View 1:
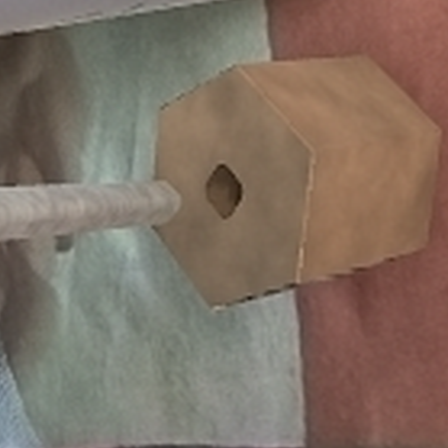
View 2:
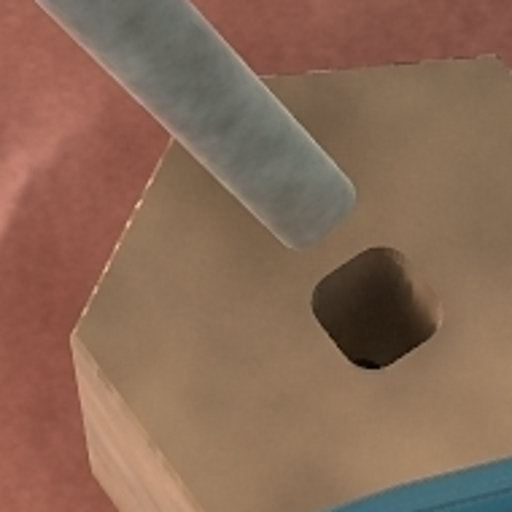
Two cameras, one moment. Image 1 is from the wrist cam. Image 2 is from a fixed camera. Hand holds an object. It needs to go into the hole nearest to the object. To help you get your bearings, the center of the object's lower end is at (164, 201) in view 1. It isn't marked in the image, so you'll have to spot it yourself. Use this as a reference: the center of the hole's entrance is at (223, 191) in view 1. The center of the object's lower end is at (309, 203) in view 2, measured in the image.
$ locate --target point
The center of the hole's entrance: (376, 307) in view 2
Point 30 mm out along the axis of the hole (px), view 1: (106, 209)
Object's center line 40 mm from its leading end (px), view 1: (39, 211)
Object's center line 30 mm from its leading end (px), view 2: (158, 45)
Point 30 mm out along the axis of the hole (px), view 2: (403, 167)
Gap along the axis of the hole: 21 mm
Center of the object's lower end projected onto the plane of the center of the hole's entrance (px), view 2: (299, 299)
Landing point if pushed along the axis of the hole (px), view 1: (246, 188)
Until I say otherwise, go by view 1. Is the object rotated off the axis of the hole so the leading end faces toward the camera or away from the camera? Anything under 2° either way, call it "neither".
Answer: Away
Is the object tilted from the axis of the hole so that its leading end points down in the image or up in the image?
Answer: Down
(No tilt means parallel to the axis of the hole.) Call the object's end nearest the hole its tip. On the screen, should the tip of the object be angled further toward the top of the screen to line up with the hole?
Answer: Yes
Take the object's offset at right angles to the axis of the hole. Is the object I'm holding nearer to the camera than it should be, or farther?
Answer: It's nearer than it should be.
